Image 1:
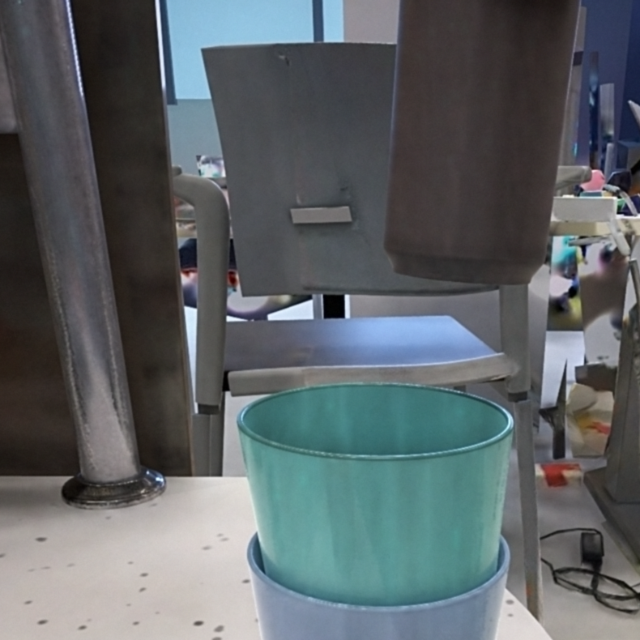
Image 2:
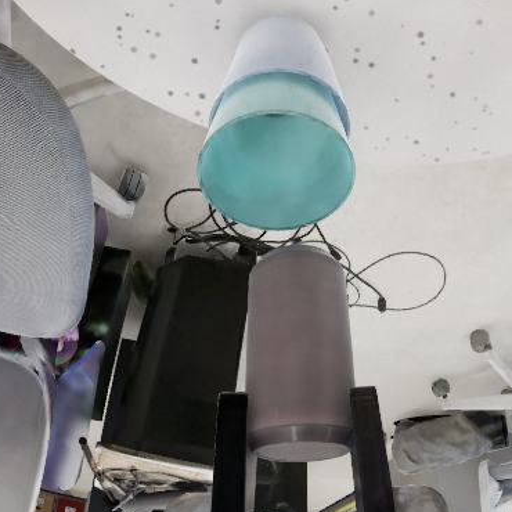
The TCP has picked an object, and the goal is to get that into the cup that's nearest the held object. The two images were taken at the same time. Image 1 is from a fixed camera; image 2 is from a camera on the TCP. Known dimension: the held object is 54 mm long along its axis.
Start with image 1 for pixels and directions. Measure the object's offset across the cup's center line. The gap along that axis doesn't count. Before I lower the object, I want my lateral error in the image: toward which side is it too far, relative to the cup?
The right.

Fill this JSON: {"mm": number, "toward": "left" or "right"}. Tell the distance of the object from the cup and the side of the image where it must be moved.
{"mm": 14.4, "toward": "left"}

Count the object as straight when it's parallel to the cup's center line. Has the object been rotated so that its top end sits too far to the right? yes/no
yes

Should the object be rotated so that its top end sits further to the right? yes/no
no

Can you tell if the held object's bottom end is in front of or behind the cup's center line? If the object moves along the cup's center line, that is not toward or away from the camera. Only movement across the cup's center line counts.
behind

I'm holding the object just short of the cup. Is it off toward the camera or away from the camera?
It's off away from the camera.

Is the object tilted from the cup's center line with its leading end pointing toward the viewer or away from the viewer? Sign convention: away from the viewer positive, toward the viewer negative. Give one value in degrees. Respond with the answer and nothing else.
-2.0

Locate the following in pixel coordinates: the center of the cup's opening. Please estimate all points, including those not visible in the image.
[376, 416]

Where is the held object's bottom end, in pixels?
[461, 277]

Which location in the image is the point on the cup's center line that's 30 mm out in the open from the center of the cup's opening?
[374, 232]

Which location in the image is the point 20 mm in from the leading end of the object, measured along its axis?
[474, 151]

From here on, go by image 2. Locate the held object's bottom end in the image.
[296, 269]

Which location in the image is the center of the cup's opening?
[276, 177]

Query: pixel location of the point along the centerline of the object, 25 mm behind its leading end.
[299, 346]

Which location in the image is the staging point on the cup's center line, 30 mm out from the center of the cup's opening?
[274, 251]

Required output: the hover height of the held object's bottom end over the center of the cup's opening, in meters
0.0222

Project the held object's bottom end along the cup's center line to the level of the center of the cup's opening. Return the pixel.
[295, 216]

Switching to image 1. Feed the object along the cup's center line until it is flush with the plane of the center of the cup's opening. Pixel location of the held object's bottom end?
[457, 401]

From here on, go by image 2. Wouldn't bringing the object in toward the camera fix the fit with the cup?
Yes

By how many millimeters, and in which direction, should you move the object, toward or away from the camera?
16.5 mm toward the camera
